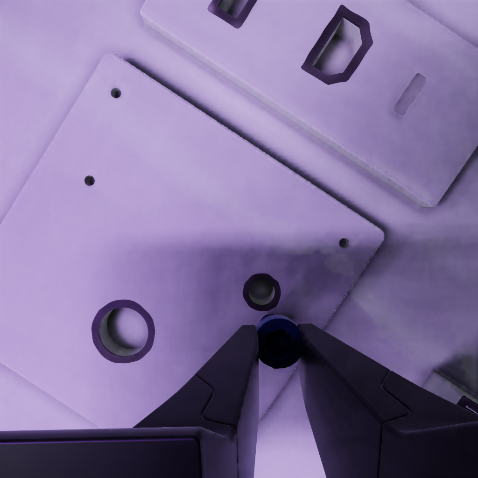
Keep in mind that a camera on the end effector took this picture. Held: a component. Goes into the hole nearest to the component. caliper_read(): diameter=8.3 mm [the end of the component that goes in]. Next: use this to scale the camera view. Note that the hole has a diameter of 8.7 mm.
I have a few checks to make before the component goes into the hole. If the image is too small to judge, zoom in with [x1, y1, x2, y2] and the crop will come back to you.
[200, 250, 340, 390]
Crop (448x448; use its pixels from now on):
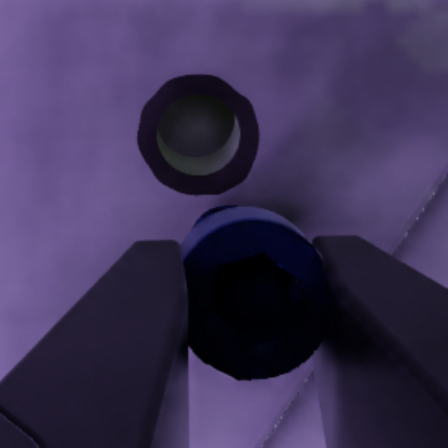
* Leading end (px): (227, 244)
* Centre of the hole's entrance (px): (198, 135)
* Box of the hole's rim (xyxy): [156, 94, 240, 177]
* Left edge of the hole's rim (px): (156, 135)
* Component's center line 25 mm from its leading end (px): (250, 292)
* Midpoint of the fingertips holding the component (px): (232, 296)
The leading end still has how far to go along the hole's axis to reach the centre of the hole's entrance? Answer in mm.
Can't tell exactly from nearly end-on: roughly 0 to 13 mm. A side view would help.
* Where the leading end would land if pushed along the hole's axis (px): (226, 240)
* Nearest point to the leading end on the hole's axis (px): (199, 139)
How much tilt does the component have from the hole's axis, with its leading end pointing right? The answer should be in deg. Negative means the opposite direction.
-1
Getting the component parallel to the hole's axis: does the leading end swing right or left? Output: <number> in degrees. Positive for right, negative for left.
1
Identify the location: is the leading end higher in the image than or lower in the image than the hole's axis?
Lower
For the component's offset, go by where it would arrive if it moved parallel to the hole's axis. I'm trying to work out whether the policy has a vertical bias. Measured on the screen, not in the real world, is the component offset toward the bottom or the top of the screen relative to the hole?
Bottom
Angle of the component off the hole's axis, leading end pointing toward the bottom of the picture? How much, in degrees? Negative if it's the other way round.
7
